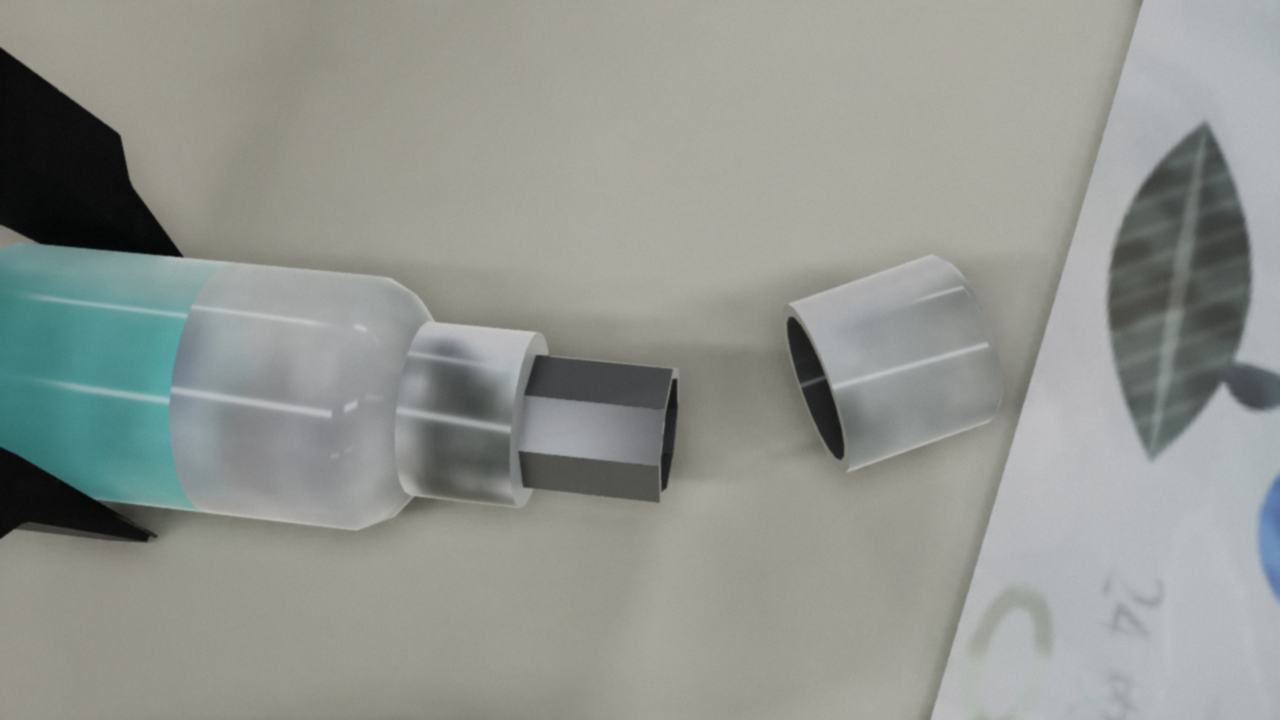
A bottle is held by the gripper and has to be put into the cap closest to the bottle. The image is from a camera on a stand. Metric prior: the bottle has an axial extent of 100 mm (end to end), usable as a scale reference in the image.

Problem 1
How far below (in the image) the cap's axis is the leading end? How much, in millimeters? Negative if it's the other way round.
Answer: -1
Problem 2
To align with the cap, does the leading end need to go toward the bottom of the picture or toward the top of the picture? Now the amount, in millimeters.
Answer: 1 mm down
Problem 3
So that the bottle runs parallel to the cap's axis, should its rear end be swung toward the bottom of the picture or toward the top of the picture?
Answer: down
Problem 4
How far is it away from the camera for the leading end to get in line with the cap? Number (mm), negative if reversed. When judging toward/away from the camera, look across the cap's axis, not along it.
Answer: -1
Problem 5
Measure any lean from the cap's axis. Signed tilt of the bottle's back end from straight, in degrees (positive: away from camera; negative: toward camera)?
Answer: +10°
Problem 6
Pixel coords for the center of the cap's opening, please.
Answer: (814, 388)
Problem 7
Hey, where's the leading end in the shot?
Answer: (669, 434)
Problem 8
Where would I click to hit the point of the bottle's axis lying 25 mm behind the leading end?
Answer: (495, 415)
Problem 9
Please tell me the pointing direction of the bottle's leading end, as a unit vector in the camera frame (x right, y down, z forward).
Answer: [0.99, 0.10, -0.13]
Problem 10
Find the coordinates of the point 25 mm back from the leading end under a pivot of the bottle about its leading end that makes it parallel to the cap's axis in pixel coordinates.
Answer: (499, 493)
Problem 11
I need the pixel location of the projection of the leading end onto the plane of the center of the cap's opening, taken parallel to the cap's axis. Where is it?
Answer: (812, 384)
